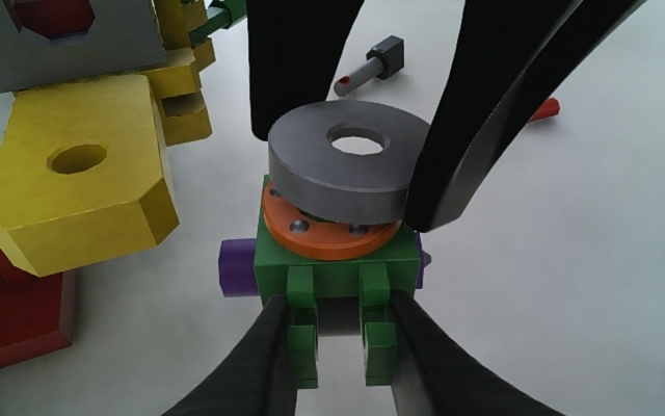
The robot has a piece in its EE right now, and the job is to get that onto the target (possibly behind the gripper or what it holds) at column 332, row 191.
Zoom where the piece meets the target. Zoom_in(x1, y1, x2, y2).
zoom_in(260, 0, 620, 360)
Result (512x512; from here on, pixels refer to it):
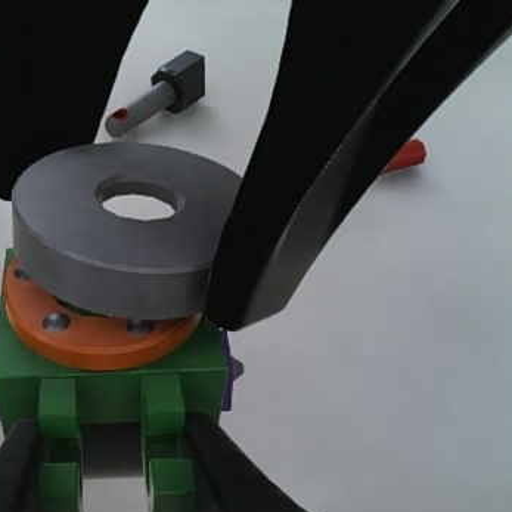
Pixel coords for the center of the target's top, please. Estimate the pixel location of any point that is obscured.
[103, 272]
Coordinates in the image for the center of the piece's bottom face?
[134, 243]
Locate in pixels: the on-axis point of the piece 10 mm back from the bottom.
[139, 198]
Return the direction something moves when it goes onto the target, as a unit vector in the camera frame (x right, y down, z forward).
[0.03, 0.72, 0.69]
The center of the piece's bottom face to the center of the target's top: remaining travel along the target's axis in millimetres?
5 mm
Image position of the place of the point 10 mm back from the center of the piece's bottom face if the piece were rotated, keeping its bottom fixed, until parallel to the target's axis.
[134, 200]
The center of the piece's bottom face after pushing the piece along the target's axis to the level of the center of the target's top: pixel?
[134, 263]
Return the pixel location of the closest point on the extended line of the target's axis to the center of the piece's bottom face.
[102, 252]
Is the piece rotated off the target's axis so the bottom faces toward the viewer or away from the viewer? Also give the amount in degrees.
Toward, 6°
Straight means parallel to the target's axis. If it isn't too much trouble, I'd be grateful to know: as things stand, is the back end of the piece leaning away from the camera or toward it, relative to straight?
Away
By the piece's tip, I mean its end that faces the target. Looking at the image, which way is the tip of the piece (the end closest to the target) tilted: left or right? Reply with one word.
left
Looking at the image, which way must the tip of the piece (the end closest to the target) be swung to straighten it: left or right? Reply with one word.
right
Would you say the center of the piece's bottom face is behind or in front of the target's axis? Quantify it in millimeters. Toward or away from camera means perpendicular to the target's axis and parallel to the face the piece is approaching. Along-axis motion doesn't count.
Behind, 3 mm
